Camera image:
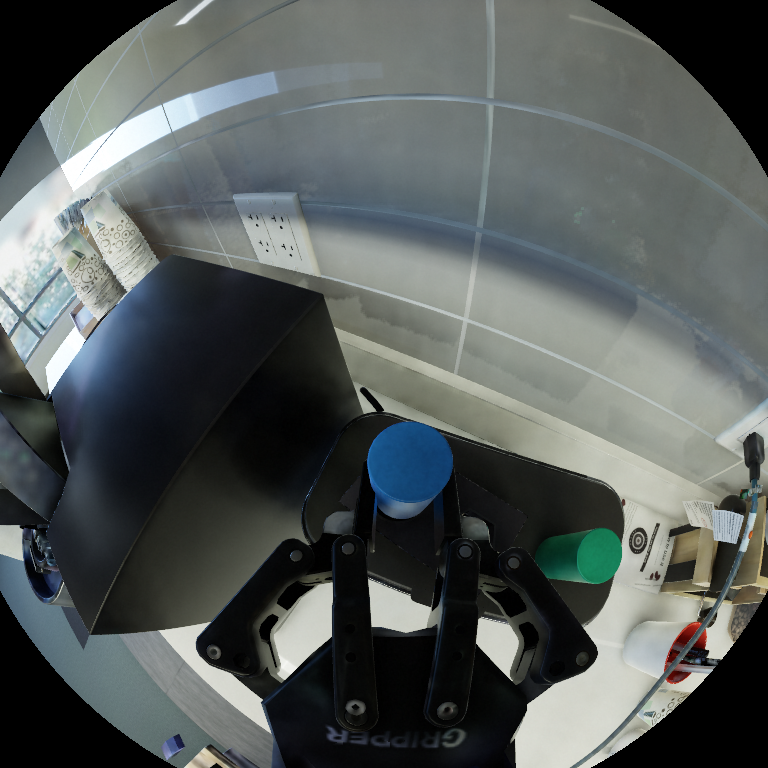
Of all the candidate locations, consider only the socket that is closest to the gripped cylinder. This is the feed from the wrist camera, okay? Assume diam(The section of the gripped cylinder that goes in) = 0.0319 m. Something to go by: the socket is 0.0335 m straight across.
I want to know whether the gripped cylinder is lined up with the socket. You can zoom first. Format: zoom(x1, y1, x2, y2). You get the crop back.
zoom(340, 440, 450, 550)
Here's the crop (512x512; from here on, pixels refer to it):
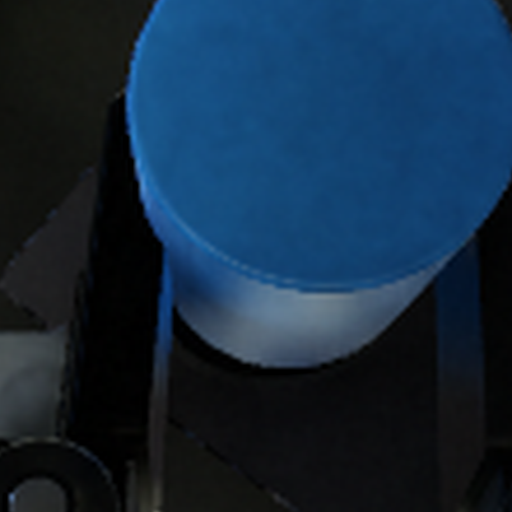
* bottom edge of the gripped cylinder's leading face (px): (292, 370)
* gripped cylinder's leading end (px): (290, 238)
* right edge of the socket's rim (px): (411, 239)
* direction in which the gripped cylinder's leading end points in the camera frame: [0.01, 0.51, 0.86]
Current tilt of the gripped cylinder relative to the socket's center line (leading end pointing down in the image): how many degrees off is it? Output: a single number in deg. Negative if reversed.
-1
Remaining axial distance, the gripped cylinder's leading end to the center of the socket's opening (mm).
Hard to tell from nearly end-on: probably 3 to 21 mm. A side view would help.
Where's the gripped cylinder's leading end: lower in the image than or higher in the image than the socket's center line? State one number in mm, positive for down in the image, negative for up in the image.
1
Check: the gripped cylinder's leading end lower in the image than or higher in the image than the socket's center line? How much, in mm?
lower, 1 mm
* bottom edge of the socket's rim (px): (275, 379)
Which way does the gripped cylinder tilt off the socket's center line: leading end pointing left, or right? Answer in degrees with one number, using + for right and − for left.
-5
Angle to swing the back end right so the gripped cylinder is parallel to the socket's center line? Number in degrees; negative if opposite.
-5
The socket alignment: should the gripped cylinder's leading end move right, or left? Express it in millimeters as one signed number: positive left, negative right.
2
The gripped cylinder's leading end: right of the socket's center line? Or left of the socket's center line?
right
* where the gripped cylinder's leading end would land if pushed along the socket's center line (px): (292, 248)
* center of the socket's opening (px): (273, 244)
